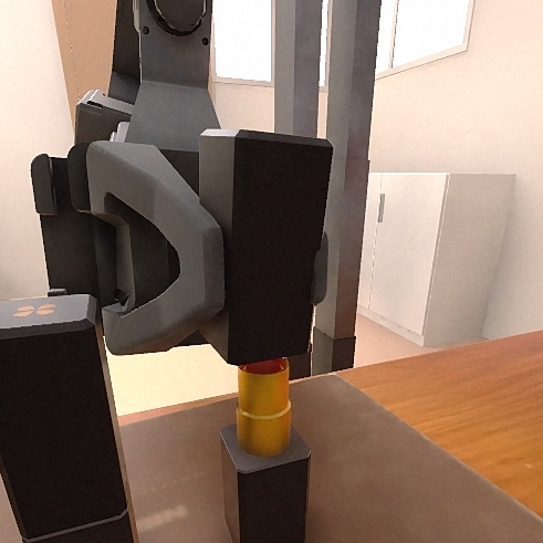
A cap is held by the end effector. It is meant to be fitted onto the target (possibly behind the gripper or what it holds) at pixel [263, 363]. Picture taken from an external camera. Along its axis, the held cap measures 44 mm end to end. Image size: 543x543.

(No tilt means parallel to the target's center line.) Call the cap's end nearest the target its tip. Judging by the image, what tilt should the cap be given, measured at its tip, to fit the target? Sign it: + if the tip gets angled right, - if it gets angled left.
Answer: 4°
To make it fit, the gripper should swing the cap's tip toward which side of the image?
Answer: Right
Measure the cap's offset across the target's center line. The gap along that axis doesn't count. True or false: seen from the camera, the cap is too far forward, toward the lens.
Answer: True
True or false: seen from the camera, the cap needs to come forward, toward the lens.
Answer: False
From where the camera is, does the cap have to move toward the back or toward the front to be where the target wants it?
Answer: back
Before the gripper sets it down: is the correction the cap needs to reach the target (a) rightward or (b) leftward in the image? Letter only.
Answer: a
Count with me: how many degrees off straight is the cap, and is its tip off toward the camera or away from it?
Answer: 3 degrees, away from the camera.
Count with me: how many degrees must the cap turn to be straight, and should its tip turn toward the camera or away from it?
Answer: 3 degrees, toward the camera.
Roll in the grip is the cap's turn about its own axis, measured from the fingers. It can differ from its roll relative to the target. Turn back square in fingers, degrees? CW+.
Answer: +8°
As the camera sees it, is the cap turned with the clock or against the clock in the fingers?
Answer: against
